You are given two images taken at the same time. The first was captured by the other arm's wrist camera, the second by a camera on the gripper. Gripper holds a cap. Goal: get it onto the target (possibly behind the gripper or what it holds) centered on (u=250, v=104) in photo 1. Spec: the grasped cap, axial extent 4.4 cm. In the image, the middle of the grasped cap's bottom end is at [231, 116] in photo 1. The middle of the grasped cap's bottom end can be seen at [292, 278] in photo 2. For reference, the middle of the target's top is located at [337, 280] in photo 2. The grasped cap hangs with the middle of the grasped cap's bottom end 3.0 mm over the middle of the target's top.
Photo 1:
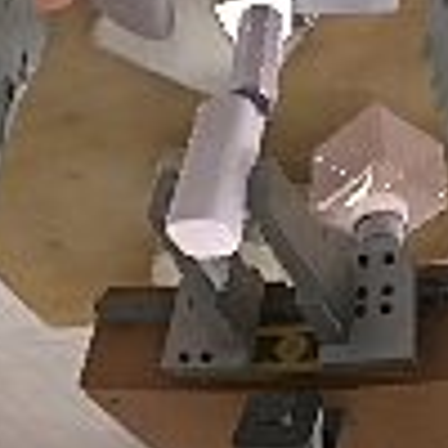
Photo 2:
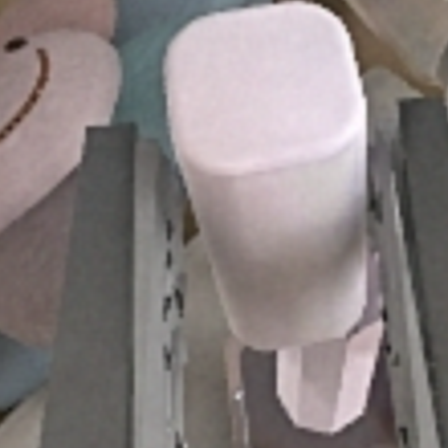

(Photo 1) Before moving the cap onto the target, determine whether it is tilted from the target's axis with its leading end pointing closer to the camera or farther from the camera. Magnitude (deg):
Closer, 2°
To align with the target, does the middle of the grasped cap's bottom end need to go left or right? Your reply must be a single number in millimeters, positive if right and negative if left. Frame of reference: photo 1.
4.7
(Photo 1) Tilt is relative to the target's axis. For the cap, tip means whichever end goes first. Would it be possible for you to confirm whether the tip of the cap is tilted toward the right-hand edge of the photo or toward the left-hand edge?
It is tilted toward the right-hand edge.
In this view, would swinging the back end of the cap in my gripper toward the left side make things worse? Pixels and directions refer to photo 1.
Yes
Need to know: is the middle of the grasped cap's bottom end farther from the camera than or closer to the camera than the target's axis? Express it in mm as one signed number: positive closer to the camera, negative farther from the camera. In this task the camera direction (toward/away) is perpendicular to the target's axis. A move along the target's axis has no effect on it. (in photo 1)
-2.9
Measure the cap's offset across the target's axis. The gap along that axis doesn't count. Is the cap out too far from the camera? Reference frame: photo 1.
Yes
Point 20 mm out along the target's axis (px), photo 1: [243, 155]
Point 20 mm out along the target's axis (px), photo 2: [346, 205]
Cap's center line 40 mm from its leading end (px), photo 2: [265, 99]
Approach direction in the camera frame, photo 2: [-0.07, 0.62, 0.78]
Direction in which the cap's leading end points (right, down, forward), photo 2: [0.00, 0.61, 0.79]
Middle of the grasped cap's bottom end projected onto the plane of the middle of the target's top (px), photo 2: [292, 288]
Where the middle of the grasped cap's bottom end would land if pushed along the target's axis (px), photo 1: [232, 109]
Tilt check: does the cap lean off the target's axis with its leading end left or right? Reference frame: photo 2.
Right
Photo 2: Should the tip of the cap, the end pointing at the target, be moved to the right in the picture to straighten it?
No
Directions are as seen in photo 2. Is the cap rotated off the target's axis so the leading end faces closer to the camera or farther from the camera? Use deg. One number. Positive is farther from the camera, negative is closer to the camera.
1
